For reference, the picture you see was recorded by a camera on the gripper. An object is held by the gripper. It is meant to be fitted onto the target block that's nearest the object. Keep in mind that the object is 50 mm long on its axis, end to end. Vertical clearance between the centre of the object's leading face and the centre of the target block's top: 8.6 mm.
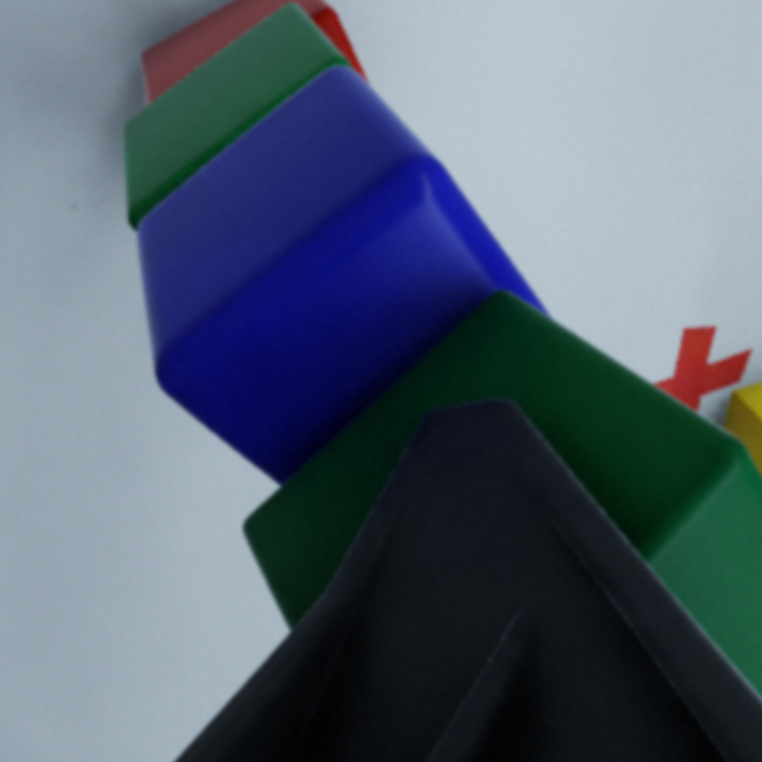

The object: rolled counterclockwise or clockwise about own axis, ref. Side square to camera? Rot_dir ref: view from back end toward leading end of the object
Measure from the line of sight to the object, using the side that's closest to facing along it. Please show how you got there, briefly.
Across its leading end, its midline runs from (343, 606) to (577, 388)
Square to the camera, that would run from (339, 603) to (581, 393)
So it's rolled about 3° counterclockwise
Answer: counterclockwise

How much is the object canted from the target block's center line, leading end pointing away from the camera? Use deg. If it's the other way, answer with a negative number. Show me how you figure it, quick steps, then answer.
Leading end at (461, 499)
10 mm back along its center line: (492, 533)
If it were straight, that would be at (488, 544)
The difference has a component of 6.1 px towards the camera
At about 4.18 px/mm, that's 6.1 / 4.18 = 1.5 mm
Its back end leans asin(1.5 / 10) = 9° that way, so its leading end points away from the camera
Answer: 9

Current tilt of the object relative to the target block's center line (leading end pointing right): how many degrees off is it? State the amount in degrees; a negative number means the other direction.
-7

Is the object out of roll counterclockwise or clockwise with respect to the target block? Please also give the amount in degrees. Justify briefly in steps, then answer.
Across its leading end, its midline runs from (343, 606) to (577, 388)
Matched to the target block, that would run from (345, 608) to (576, 386)
So it's rolled about 1° clockwise
Answer: 1 deg clockwise

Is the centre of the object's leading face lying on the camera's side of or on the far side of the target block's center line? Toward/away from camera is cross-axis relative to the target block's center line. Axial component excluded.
far side

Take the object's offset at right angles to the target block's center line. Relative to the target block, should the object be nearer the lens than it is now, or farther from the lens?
Nearer
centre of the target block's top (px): (389, 381)
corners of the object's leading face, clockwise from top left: (234, 521), (498, 279), (641, 473), (433, 670)
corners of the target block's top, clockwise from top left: (161, 387), (432, 170), (579, 372), (359, 542)
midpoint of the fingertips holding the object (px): (572, 517)
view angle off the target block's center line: 41 deg
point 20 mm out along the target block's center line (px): (439, 472)
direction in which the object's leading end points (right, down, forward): [-0.52, -0.27, 0.81]
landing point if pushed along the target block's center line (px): (440, 463)
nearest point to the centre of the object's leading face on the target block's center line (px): (409, 418)
